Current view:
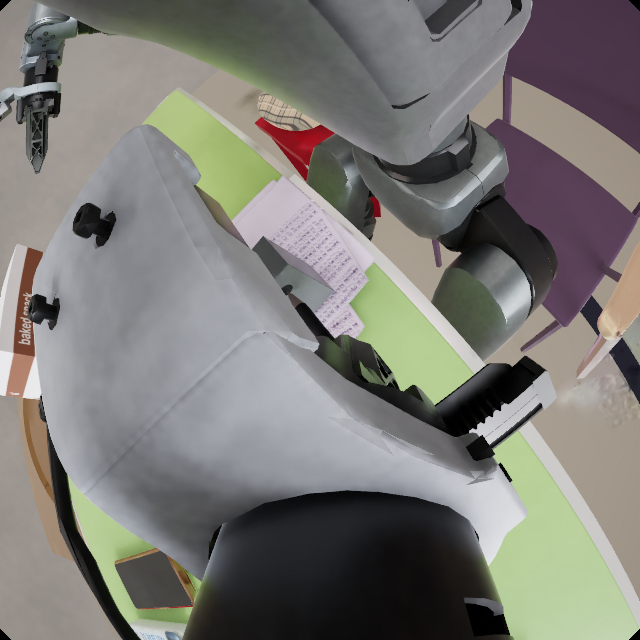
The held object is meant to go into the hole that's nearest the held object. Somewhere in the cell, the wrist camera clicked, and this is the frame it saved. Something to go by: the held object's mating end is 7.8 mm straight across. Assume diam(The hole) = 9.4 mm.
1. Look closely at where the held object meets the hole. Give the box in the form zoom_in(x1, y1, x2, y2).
zoom_in(230, 250, 330, 350)
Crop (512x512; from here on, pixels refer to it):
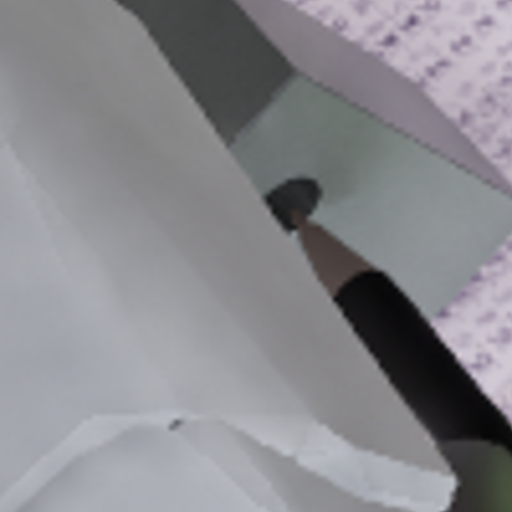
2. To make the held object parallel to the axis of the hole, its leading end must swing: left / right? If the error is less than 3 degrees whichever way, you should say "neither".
neither
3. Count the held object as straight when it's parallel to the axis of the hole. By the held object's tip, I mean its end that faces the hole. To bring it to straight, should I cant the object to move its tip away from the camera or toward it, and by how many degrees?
Tip toward the camera, 5.6°
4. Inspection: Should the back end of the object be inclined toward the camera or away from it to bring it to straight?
The back end should be inclined 5.6° away from the camera.
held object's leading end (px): [292, 212]
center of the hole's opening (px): [286, 208]
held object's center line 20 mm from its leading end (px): [379, 319]
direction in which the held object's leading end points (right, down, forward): [-0.54, -0.65, 0.54]
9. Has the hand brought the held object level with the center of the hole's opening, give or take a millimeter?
yes
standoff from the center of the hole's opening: 0.7 mm
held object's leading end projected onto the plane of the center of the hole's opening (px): [289, 208]
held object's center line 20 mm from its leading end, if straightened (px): [386, 326]
